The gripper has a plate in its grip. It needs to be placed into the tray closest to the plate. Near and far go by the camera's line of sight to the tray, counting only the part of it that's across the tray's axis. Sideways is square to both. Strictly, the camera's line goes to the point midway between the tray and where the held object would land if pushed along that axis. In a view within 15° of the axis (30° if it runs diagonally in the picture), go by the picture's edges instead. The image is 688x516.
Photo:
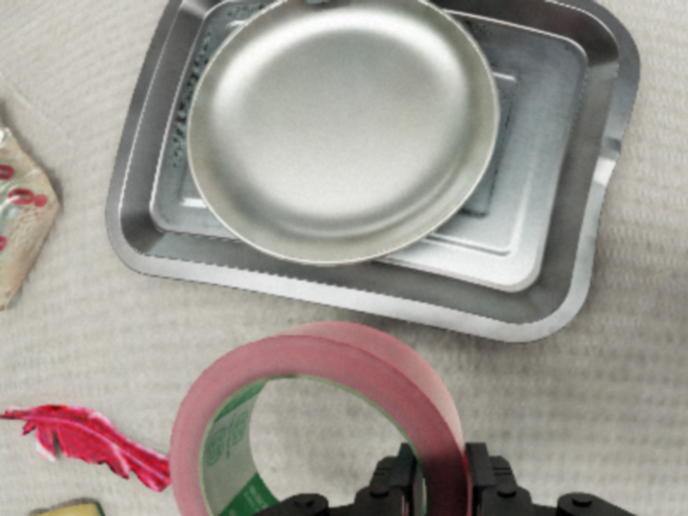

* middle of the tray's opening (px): (348, 108)
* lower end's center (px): (339, 118)
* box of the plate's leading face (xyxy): [227, 22, 458, 230]
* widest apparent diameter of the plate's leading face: 235 px
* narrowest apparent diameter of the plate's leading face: 204 px
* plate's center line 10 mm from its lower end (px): (337, 110)
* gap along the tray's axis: 6.2 mm
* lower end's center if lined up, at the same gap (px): (345, 103)
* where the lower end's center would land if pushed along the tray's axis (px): (342, 122)
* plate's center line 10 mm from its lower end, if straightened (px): (334, 111)
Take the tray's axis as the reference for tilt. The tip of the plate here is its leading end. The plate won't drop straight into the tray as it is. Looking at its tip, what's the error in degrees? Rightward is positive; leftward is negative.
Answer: -5°
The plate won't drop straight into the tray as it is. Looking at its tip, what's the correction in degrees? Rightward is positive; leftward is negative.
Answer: +5°
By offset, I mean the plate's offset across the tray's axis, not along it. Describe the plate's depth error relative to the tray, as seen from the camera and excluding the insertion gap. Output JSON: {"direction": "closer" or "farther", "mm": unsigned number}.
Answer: {"direction": "closer", "mm": 5.0}
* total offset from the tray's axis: 7.6 mm
